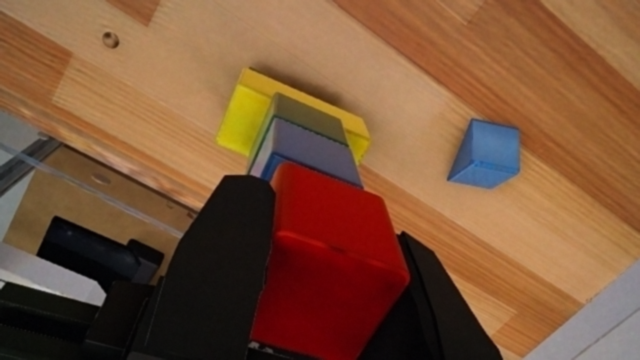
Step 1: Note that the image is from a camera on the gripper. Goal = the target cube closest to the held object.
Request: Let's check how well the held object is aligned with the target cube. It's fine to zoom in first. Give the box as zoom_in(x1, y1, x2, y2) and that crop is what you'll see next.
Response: zoom_in(130, 30, 460, 360)
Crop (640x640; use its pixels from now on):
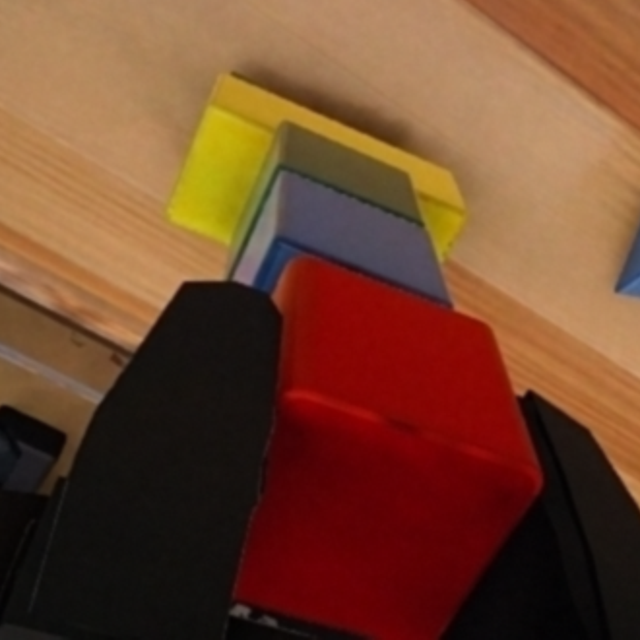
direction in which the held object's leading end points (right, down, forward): [-0.05, -0.47, 0.88]
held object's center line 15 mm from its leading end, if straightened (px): (360, 442)
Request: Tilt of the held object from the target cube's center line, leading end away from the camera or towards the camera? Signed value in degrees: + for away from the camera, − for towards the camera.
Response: -1.1
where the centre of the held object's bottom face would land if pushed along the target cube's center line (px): (351, 328)
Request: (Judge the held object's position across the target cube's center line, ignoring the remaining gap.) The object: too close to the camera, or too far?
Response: Too close
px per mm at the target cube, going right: 6.7
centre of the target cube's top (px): (328, 352)
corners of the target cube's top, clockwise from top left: (274, 234), (459, 307), (375, 454), (202, 394)
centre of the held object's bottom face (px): (354, 375)
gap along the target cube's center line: 12.7 mm
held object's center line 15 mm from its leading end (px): (359, 444)
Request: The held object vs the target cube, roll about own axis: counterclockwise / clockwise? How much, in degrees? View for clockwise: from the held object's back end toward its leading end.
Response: 0.7° counterclockwise
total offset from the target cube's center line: 5.1 mm
